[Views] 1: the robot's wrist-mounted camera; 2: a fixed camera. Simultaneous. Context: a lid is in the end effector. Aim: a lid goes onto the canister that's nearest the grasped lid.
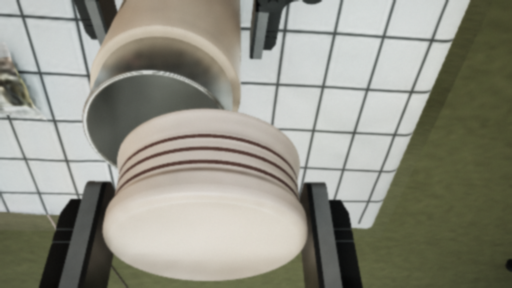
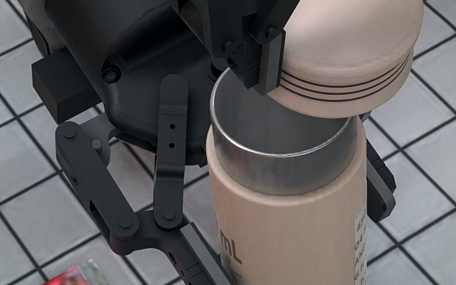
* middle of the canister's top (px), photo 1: (158, 133)
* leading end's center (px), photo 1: (210, 168)
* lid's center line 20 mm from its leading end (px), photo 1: (208, 217)
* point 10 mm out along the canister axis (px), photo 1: (154, 151)
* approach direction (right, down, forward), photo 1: [-0.03, -0.67, 0.74]
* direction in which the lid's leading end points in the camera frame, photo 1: [-0.03, -0.79, 0.61]
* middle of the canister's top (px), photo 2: (282, 99)
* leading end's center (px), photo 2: (327, 47)
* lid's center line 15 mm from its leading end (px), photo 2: (331, 23)
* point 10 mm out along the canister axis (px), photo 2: (281, 82)
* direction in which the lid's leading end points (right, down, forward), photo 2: [-0.03, 0.52, 0.85]
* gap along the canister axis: 16.8 mm
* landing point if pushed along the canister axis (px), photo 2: (328, 77)
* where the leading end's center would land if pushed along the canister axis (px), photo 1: (212, 137)

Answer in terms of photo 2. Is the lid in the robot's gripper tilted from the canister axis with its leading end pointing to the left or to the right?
left

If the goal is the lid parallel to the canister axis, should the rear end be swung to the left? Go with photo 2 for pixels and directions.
yes

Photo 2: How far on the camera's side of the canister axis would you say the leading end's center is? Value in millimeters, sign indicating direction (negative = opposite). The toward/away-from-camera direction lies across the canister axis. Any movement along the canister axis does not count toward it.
-10.4

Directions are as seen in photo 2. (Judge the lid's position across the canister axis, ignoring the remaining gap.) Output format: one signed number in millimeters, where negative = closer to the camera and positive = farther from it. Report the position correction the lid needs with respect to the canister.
-10.4

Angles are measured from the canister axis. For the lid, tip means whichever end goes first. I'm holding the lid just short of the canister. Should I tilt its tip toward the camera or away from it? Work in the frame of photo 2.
Toward the camera.

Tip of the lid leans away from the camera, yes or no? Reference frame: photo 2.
Yes

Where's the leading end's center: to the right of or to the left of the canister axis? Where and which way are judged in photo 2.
right

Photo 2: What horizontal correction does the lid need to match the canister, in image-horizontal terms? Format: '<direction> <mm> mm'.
left 18.1 mm

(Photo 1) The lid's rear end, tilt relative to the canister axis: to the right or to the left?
right

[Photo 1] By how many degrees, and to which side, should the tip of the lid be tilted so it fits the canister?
2° to the right
